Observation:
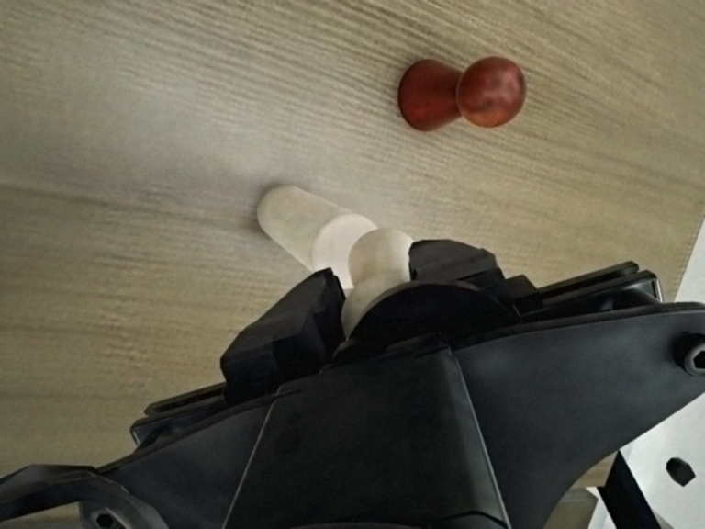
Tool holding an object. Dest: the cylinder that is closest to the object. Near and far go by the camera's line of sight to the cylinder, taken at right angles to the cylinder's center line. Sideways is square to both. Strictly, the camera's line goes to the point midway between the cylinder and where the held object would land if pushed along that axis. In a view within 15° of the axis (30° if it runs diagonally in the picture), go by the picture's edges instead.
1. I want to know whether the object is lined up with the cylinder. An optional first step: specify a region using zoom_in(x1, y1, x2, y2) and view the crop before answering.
zoom_in(270, 140, 480, 350)
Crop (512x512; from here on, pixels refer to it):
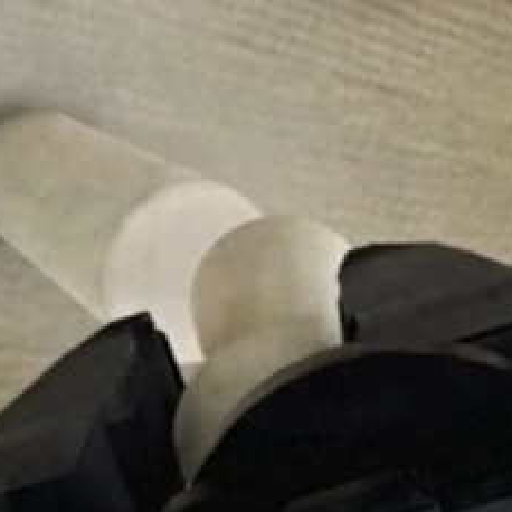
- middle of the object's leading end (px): (280, 302)
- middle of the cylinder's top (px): (194, 276)
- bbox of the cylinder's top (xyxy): [106, 183, 278, 366]
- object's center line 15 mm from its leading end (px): (280, 335)
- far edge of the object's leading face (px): (351, 354)
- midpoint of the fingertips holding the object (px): (277, 372)
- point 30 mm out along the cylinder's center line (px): (281, 329)
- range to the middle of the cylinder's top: 19.6 cm
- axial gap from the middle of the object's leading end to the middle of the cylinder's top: 29.0 mm
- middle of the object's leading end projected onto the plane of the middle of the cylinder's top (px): (197, 253)

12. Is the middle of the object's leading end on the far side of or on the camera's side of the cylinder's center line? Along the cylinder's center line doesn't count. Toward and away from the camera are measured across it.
camera's side

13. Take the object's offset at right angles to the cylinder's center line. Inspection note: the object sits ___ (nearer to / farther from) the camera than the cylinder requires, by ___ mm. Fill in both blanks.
Nearer to, 1.7 mm

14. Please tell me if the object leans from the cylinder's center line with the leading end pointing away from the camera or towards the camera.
away

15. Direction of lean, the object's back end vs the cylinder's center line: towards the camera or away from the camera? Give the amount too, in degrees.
23° towards

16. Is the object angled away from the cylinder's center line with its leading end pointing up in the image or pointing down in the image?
up
